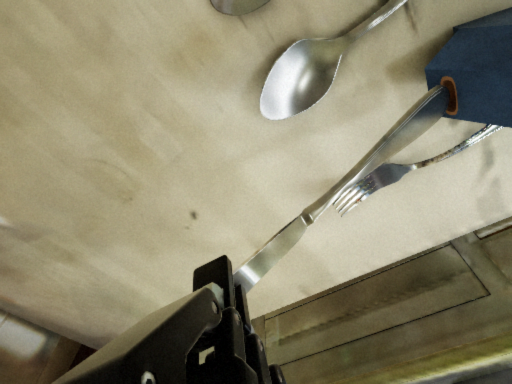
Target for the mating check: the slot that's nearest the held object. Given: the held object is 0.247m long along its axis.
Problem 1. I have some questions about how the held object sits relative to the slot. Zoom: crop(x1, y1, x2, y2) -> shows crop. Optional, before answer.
crop(312, 10, 512, 210)
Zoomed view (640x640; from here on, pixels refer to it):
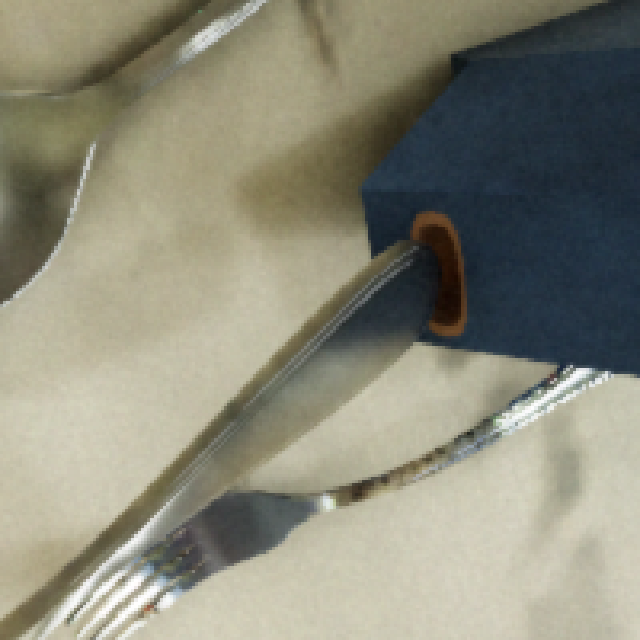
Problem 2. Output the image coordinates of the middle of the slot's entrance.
(439,277)
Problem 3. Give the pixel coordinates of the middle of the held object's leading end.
(432,270)
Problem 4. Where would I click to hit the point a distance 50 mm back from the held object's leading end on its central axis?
(248,433)
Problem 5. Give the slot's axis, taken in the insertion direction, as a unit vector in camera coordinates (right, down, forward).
[0.67, -0.73, 0.12]
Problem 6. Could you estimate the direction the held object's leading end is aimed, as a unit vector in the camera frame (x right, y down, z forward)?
[0.75, -0.65, 0.11]
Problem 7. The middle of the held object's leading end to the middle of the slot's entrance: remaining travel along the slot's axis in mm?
4 mm
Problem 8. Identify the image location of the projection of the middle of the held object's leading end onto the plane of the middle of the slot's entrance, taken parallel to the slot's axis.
(444,255)
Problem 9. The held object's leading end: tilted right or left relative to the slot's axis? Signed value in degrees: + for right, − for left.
7
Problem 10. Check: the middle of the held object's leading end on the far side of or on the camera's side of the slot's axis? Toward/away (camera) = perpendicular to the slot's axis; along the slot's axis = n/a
Camera's side
